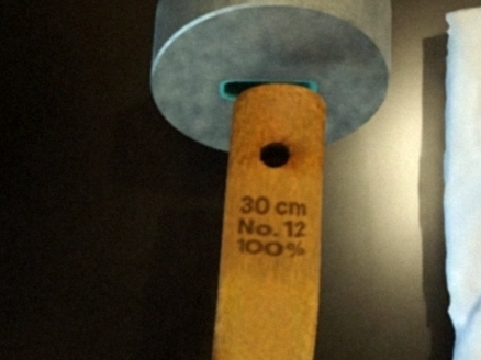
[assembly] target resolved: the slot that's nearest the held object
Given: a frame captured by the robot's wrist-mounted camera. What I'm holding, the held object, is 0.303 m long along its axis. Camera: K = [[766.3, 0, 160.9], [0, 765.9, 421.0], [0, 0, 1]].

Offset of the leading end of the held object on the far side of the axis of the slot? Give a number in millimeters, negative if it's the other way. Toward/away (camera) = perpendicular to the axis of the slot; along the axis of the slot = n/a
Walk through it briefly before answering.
Leading end at (279, 93), slot at (267, 91)
Gap along the axis ≈ 8.8 mm
Pushed straight in, it lands at (281, 61)
Its miss has a component of 29.8 px toward the camera
Scale that way ≈ 2.59 px/mm
Offset = 29.8 / 2.59 = 11.5 mm
Answer: -11.5
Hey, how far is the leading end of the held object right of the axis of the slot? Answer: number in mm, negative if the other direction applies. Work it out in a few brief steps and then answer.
Leading end at (279, 93), slot at (267, 91)
Gap along the axis ≈ 8.8 mm
Pushed straight in, it lands at (281, 61)
Its miss has a component of 12.0 px right
Scale that way ≈ 3.99 px/mm
Offset = 12.0 / 3.99 = 3.0 mm
Answer: 3.0
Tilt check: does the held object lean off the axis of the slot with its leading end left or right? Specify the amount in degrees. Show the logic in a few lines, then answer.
Leading end at (279, 93)
50 mm back along its center line: (268, 276)
If it were straight, that would be at (271, 285)
The difference has a component of 3.3 px left
At about 4.46 px/mm, that's 3.3 / 4.46 = 0.7 mm
Its back end leans asin(0.7 / 50) = 1° that way, so its leading end points right
Answer: Right, 1°
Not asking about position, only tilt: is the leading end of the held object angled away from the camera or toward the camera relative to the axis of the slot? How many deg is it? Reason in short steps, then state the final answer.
If it were straight, the held object would be seen about 54° from end-on
It's seen about 49° from end-on
Its back end leans 54 - 49 = 5° toward the camera, so its leading end points away from the camera
Answer: Away, 5°
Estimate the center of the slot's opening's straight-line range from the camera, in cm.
21.9 cm
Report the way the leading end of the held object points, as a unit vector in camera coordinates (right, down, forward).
[0.10, -0.95, 0.30]
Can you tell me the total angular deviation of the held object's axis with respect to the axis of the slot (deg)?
5°
